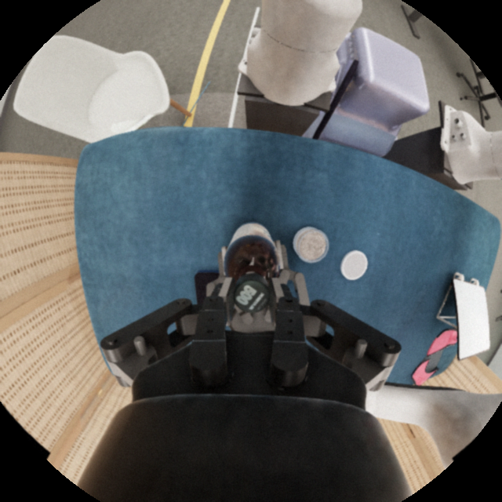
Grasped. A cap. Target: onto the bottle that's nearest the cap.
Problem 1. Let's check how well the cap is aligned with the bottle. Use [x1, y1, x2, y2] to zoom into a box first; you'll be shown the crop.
[190, 230, 290, 330]
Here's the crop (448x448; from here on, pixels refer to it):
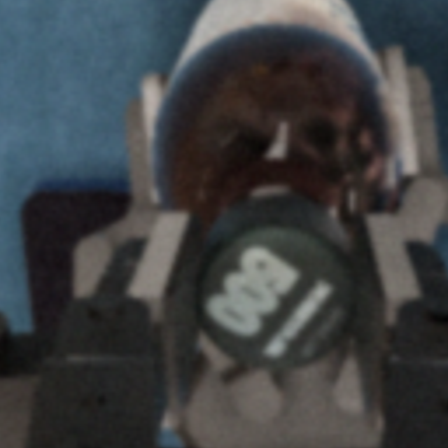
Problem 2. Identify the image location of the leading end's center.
(277, 264)
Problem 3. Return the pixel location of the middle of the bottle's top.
(277, 244)
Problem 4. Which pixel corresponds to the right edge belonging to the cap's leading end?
(353, 264)
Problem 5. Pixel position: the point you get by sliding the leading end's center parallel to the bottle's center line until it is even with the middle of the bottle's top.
(277, 241)
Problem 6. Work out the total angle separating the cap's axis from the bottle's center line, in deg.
1°
